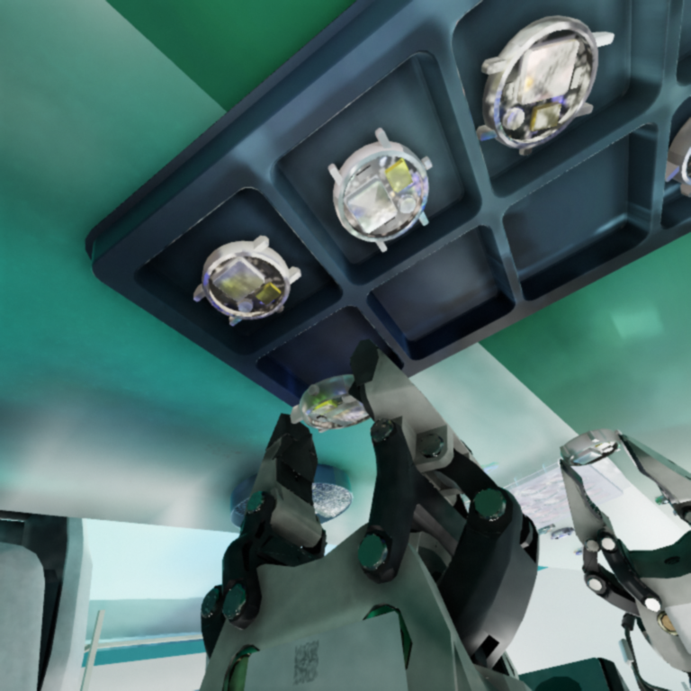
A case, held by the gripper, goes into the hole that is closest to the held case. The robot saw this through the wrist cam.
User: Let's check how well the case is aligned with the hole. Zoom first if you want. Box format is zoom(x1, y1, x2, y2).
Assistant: zoom(180, 190, 510, 520)
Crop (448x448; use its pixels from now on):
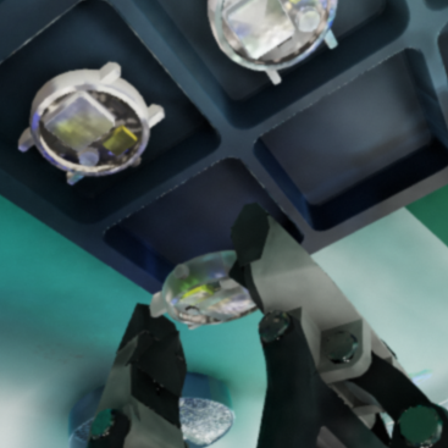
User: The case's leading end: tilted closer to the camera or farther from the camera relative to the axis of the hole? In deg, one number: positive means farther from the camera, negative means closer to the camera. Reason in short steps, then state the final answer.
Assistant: If it were straight, the case would be seen about 54° from end-on
It's seen about 63° from end-on
Its tail end leans 63 - 54 = 9° farther from the camera, so its leading end points closer to the camera
Answer: -9
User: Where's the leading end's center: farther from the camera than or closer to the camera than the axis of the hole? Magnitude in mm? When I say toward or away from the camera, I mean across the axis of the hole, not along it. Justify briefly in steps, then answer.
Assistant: Leading end at (216, 276), hole at (209, 238)
Gap along the axis ≈ 30.0 mm
Pushed straight in, it lands at (202, 213)
Its miss has a component of 25.8 px closer to the camera
Scale that way ≈ 1.7 px/mm
Offset = 25.8 / 1.7 = 15.2 mm
Answer: closer, 15.2 mm
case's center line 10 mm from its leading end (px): (222, 303)
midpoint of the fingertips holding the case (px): (221, 281)
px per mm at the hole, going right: 2.5
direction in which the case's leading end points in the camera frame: [-0.20, -0.80, 0.56]
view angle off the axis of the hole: 50°
